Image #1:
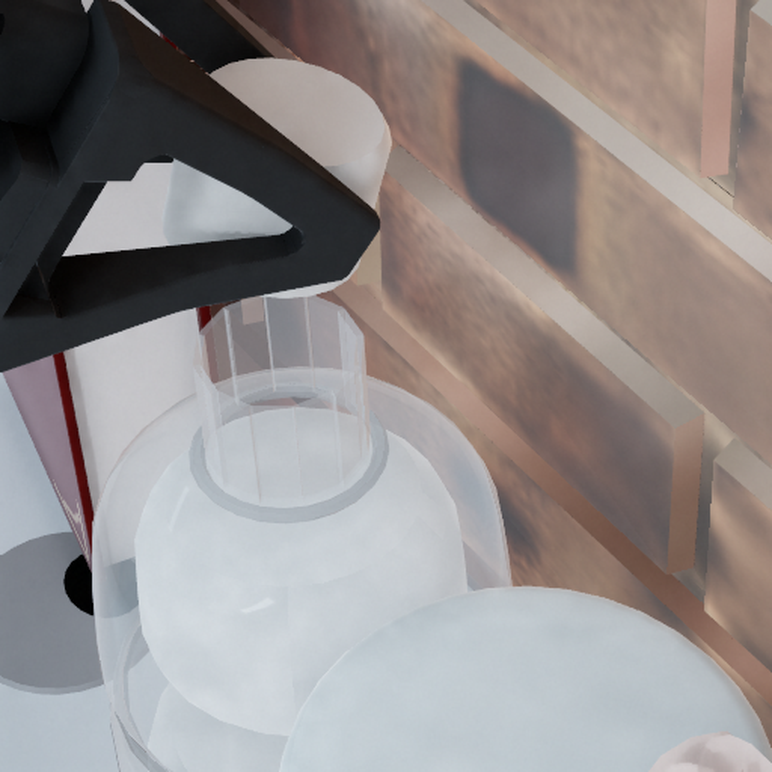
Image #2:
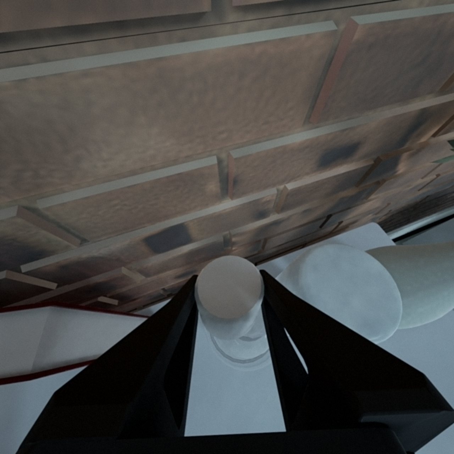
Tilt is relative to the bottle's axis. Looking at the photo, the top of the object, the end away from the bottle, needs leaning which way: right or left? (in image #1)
left
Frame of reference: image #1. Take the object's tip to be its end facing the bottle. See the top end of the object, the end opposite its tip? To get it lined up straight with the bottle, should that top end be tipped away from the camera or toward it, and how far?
Toward the camera, 2 degrees.
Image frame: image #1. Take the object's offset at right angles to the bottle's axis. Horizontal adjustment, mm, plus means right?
0.7 mm
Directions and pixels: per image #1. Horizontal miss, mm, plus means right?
-0.7 mm
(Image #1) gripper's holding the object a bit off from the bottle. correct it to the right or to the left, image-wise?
to the right
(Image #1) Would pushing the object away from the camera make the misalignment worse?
Yes
